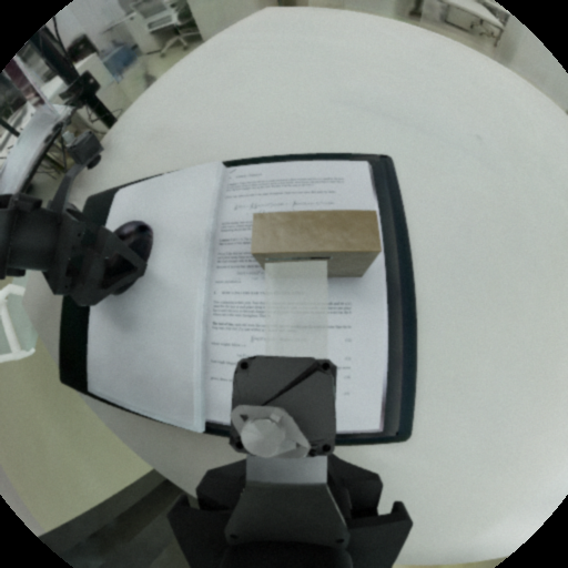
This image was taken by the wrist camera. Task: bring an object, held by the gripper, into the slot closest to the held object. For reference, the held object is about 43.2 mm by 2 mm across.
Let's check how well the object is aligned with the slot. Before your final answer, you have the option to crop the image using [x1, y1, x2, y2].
[200, 230, 350, 380]
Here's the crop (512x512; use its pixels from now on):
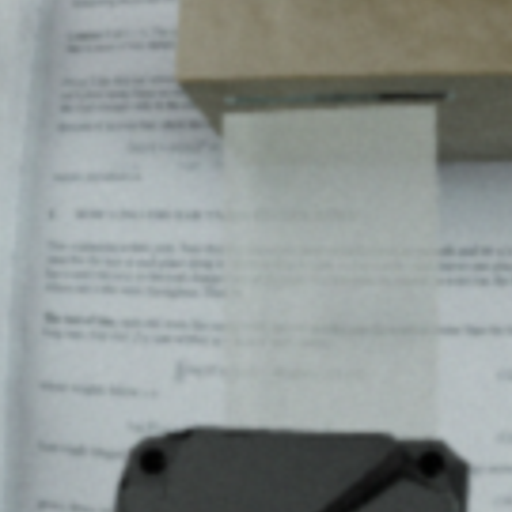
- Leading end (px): (326, 109)
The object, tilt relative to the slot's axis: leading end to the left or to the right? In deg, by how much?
1.0° left
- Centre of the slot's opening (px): (339, 97)
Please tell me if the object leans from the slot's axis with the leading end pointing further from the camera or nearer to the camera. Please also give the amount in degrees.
8.3° nearer
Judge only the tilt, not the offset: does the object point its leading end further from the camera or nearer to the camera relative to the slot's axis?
Nearer
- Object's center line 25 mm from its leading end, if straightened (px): (326, 232)
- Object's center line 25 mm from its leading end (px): (328, 233)
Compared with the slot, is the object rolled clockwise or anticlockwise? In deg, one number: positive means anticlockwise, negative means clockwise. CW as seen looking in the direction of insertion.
5.9
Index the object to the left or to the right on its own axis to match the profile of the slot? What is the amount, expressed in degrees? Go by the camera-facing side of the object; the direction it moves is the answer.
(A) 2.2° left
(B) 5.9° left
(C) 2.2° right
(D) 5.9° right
D
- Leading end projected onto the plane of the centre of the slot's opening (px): (326, 90)
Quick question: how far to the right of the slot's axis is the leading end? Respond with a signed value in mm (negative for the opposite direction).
-2.5
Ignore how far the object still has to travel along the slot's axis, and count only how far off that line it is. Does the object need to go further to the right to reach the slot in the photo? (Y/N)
Y
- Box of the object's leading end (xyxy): [222, 104, 434, 115]
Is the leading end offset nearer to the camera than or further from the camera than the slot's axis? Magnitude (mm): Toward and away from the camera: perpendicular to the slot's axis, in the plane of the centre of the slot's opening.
Hard to tell from this view: probably between 10.0 mm nearer and 1.0 mm further. A closer look or another angle would help.
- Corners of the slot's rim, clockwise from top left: (232, 98), (446, 93), (445, 98), (235, 103)
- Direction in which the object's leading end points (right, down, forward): [-0.01, -1.00, 0.07]
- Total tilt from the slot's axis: 8.4°
